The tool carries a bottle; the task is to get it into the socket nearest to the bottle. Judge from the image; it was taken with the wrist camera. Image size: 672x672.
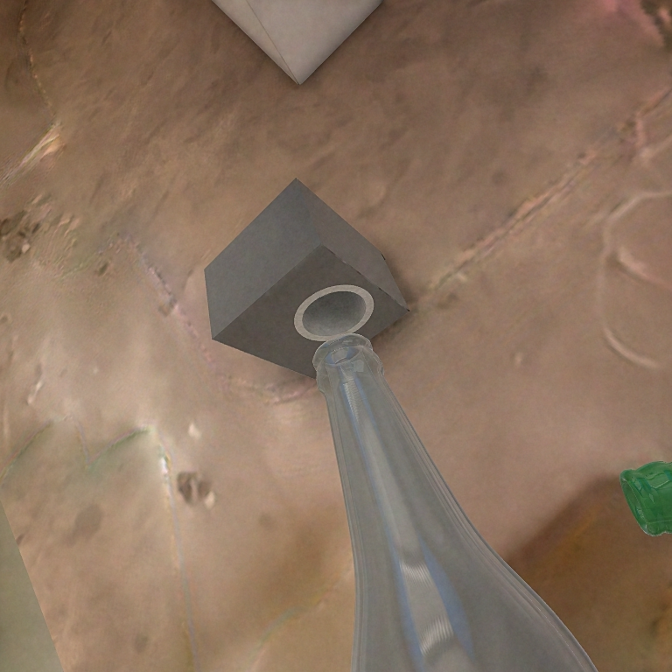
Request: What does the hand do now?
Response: Tilt the bottle's rear end 3 degrees closer to the camera, pivoting on its leading end. Shift the bottle 2.8 mm right and 17.8 mm farther from the camera. Then slide it straight in.
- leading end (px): [340, 350]
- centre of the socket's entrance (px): [334, 314]
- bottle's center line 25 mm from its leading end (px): [358, 399]
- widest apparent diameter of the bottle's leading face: 59 px
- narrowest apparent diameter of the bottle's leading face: 31 px
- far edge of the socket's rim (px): [340, 333]
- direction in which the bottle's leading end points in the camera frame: [-0.29, -0.78, 0.55]
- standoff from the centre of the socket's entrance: 34.7 mm
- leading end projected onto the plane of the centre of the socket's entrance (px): [321, 295]
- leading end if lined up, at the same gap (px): [353, 367]
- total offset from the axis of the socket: 18.1 mm
